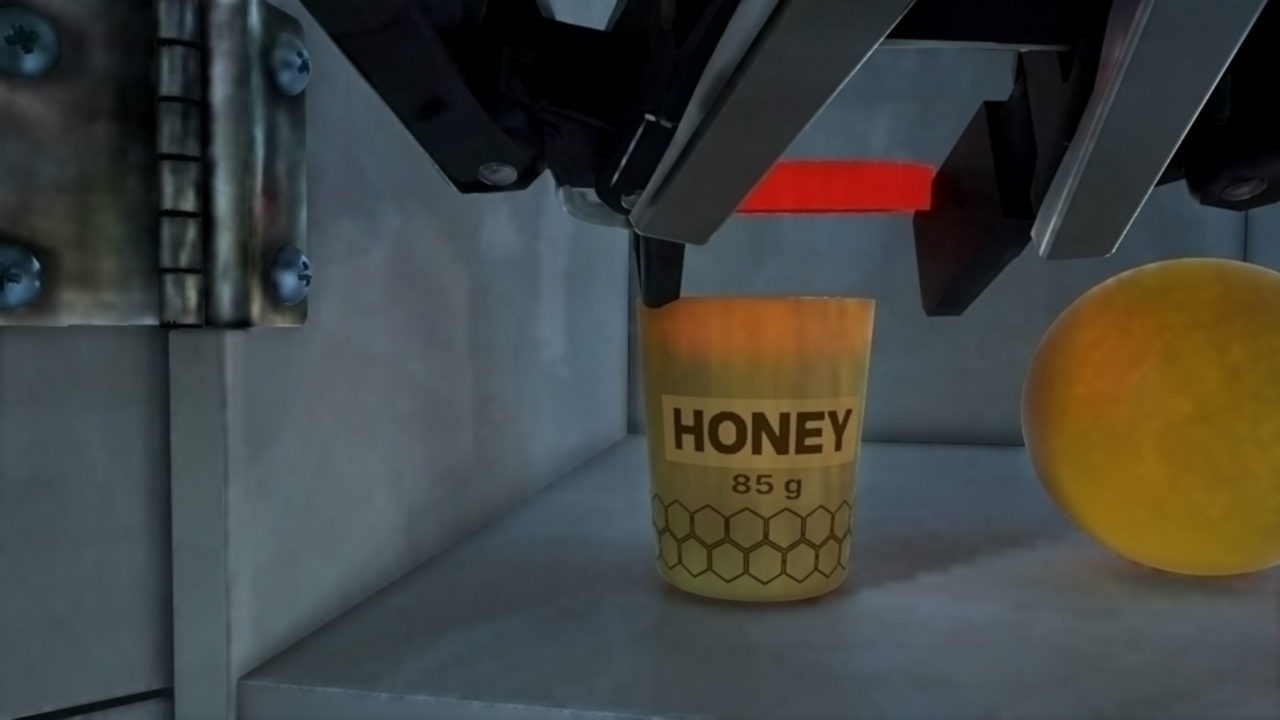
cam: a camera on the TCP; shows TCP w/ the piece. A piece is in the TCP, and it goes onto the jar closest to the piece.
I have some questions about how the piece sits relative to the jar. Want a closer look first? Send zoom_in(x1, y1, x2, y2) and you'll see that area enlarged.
zoom_in(550, 0, 1120, 570)
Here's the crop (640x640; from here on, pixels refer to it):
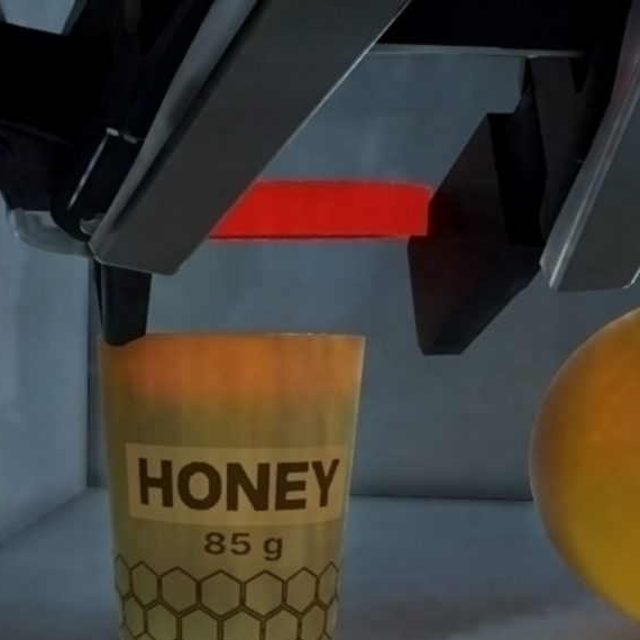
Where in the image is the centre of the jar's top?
[228, 335]
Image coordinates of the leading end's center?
[274, 237]
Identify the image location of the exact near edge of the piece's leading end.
[278, 234]
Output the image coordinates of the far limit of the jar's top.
[231, 338]
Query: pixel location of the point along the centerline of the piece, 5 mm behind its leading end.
[275, 207]
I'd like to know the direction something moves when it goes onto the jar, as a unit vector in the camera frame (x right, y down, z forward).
[-0.01, 1.00, 0.05]
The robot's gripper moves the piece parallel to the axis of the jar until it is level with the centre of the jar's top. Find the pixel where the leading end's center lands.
[273, 336]
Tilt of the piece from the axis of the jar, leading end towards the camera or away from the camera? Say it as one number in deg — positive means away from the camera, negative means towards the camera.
5
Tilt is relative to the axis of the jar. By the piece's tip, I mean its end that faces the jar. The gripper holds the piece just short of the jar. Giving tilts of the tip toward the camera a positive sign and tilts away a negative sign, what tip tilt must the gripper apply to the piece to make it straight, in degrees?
+5°
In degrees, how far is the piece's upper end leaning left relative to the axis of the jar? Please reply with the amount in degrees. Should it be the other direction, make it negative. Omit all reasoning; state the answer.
0
